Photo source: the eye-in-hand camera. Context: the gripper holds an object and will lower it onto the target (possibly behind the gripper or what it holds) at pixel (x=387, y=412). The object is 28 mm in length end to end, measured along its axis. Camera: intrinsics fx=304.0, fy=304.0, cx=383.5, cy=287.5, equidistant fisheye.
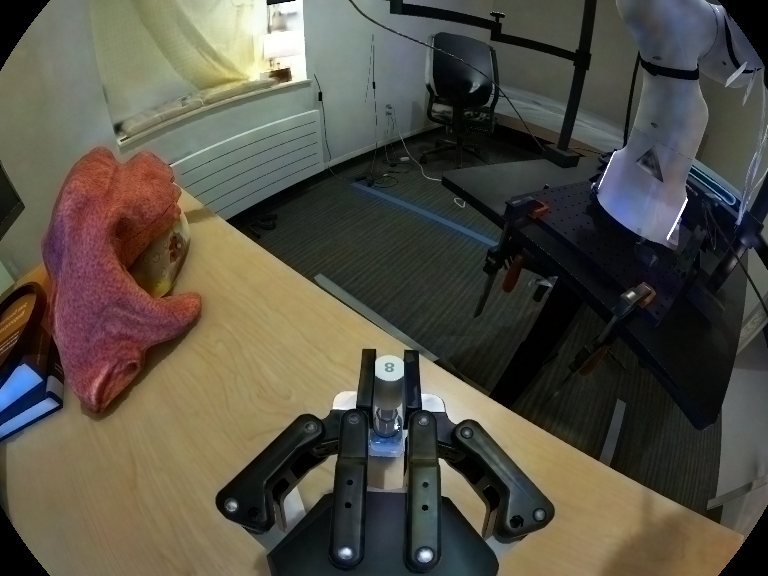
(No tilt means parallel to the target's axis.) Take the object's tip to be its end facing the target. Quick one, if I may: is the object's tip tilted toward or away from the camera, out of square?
Toward
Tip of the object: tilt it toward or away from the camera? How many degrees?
Away, 10°
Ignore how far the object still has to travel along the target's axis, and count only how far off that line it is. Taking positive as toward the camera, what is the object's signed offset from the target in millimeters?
-3 mm
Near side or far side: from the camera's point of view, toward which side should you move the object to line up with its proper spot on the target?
Near side
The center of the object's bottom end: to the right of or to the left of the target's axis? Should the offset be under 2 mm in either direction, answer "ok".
ok
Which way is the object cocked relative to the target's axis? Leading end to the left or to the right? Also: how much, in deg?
0°
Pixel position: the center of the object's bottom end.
(387, 397)
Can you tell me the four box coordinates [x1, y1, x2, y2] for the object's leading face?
[371, 384, 403, 410]
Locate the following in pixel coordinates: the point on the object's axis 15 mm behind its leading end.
(388, 382)
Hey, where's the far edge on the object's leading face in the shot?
(388, 384)
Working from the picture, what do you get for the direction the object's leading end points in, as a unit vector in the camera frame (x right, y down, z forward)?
[-0.03, 0.81, 0.59]
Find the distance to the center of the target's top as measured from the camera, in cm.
19.0 cm
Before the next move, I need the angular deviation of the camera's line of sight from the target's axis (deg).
21
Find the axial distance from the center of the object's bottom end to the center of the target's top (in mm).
17
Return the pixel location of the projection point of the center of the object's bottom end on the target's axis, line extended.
(387, 401)
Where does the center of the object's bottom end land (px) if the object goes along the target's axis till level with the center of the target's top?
(386, 408)
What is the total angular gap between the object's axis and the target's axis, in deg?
10
